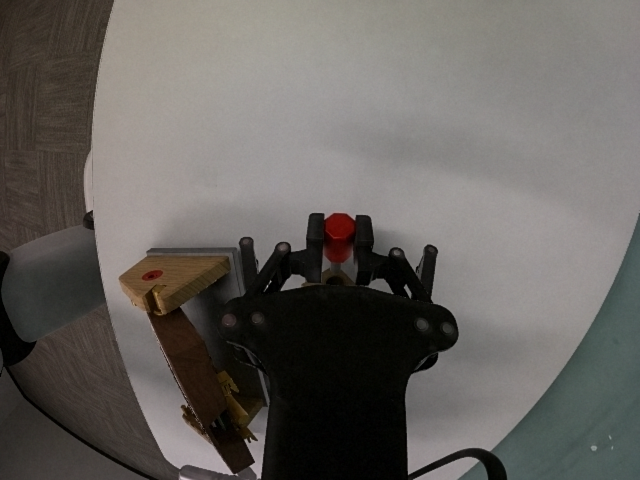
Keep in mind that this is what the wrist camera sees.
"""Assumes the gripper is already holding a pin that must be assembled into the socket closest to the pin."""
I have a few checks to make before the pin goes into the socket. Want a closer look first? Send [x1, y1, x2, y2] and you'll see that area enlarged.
[290, 220, 390, 320]
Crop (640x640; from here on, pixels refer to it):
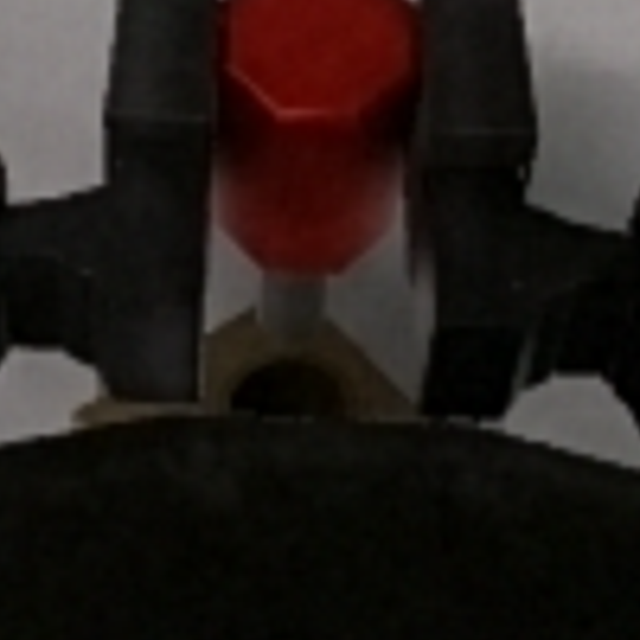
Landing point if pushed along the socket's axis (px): [292, 369]
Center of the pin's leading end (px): [289, 317]
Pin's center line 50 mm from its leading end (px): [317, 64]
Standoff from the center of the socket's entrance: 8.8 mm
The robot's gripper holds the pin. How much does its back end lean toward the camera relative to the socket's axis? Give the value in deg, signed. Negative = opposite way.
+15
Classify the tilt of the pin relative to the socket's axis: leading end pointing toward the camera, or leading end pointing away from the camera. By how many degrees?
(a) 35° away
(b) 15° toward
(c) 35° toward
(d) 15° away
d
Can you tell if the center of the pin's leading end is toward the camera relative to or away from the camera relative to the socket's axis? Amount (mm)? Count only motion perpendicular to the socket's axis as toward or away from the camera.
Away, 4.7 mm
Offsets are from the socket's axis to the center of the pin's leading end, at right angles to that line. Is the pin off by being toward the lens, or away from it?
Away from the lens, 4.7 mm.
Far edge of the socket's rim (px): [285, 359]
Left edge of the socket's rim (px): [230, 408]
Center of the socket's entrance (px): [287, 405]
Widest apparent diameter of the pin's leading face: 67 px
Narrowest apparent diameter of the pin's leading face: 61 px
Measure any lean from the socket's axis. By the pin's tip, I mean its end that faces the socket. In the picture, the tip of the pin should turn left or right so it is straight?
right
